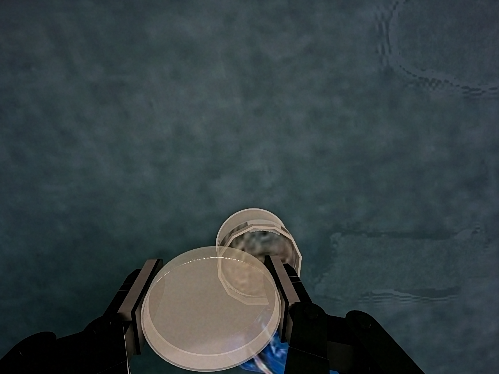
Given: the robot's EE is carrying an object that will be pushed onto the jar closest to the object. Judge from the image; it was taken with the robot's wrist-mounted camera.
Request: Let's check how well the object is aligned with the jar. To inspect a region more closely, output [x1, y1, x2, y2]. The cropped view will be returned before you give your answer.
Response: [20, 64, 330, 374]
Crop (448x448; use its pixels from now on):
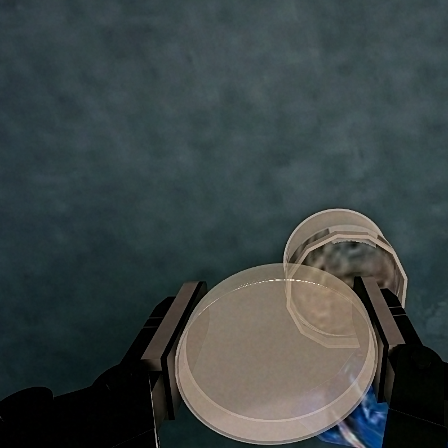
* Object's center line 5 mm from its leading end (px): (280, 360)
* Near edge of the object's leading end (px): (264, 264)
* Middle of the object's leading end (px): (280, 347)
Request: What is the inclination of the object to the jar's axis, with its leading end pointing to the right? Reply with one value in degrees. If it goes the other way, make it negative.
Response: 0.8
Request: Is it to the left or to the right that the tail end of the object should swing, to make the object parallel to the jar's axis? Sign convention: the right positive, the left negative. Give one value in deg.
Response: 0.8
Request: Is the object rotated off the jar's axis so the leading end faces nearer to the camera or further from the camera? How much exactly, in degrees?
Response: Nearer, 5.6°
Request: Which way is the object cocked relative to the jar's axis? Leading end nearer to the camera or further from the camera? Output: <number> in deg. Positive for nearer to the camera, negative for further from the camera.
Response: 5.6
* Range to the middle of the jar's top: 14.8 cm
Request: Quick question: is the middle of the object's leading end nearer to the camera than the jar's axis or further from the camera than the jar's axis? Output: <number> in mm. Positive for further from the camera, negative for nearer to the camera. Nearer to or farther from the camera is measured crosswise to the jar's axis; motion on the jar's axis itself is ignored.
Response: -4.2
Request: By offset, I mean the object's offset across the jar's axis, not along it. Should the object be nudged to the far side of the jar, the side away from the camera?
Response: Yes
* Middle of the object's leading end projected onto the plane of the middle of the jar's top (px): (283, 295)
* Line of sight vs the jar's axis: 29.3°
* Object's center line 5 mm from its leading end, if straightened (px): (280, 358)
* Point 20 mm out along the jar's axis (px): (357, 319)
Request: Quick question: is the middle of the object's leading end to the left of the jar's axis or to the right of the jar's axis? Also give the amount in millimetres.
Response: Left, 26.7 mm
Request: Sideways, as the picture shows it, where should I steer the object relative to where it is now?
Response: Further right
